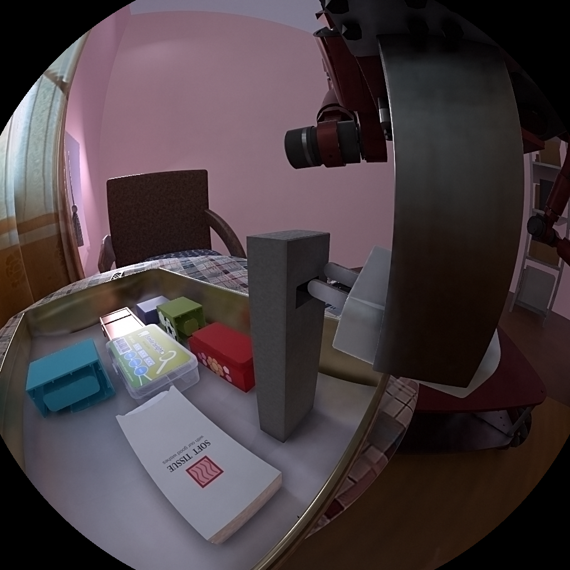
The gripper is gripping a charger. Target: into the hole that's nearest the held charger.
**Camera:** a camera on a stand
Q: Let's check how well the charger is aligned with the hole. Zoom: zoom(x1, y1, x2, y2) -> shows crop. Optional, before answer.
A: zoom(260, 220, 390, 350)
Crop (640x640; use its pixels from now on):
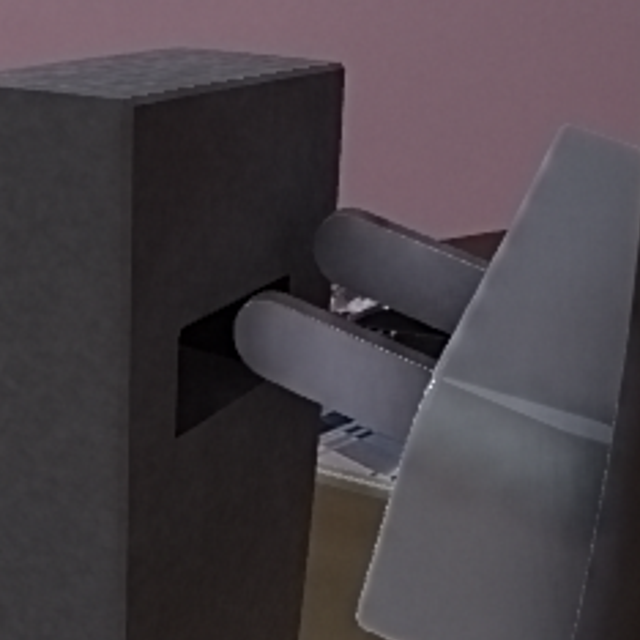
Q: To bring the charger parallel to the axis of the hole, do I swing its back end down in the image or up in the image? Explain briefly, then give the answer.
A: Leading end at (277, 275)
20 mm back along its center line: (548, 377)
If it were straight, that would be at (555, 336)
The difference has a component of 40.2 px down in the image
At about 15.65 px/mm, that's 40.2 / 15.65 = 2.6 mm
Its back end leans asin(2.6 / 20) = 7° that way, so its leading end points up in the image
=> Up
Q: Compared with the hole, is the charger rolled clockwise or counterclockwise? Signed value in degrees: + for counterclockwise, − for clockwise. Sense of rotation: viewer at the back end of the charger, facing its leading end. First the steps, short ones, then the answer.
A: Across its leading end, its midline runs from (272, 307) to (281, 243)
Matched to the hole, that would run from (268, 311) to (285, 239)
So it's rolled about 14° counterclockwise
=> +14
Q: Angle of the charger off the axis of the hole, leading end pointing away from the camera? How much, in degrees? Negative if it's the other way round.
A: -10
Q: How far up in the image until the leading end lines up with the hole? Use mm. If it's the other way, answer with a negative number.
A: -5.8
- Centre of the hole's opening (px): (236, 351)
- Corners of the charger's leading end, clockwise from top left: (321, 198), (311, 260), (228, 360), (236, 293)
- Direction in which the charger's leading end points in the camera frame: [-0.85, -0.34, 0.39]
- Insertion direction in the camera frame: [-0.81, -0.20, 0.55]
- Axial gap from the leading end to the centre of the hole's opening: 2.0 mm
